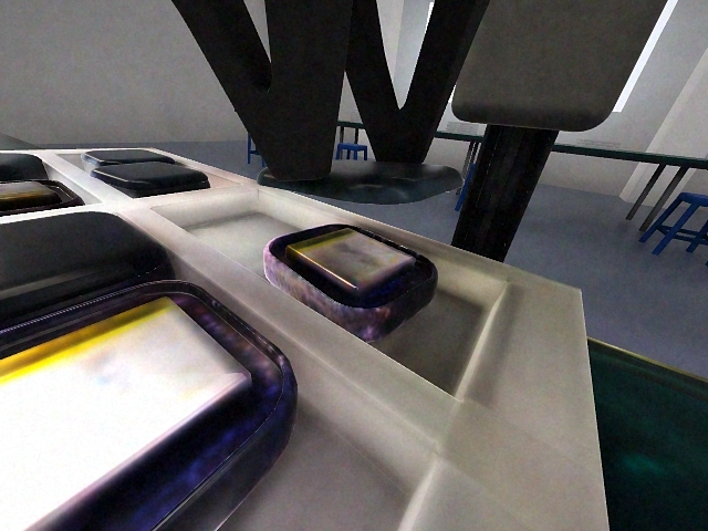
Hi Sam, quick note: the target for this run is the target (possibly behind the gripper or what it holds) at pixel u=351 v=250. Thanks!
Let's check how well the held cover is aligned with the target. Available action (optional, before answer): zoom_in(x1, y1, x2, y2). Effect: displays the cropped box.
zoom_in(210, 90, 490, 370)
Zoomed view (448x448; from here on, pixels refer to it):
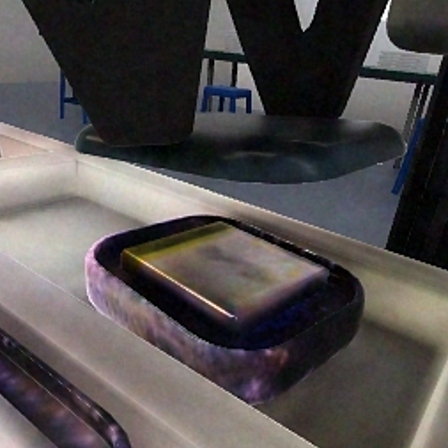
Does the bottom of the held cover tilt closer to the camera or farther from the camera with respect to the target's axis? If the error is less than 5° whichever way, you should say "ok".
ok
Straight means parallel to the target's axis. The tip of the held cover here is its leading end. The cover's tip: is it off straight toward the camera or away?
Toward, by 4°.
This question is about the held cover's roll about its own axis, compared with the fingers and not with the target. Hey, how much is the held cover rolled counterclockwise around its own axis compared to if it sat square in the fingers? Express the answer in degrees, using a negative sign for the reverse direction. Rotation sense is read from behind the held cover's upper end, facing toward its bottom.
-1
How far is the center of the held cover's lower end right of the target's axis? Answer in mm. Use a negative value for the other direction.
0.1
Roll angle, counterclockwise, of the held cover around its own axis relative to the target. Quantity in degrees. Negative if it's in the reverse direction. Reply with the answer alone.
3
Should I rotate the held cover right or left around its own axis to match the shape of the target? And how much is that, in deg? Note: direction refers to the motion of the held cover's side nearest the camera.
left, 3°
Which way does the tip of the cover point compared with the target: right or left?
Right
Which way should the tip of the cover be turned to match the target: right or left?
Left
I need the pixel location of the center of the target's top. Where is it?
(226,256)
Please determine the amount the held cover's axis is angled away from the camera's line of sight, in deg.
82°
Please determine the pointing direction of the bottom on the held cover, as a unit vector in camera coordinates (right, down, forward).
[0.00, 0.90, 0.44]
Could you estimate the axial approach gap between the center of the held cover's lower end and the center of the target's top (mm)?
19.4 mm
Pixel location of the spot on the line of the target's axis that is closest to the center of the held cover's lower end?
(235,148)
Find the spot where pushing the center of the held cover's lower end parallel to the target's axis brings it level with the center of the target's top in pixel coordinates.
(226,256)
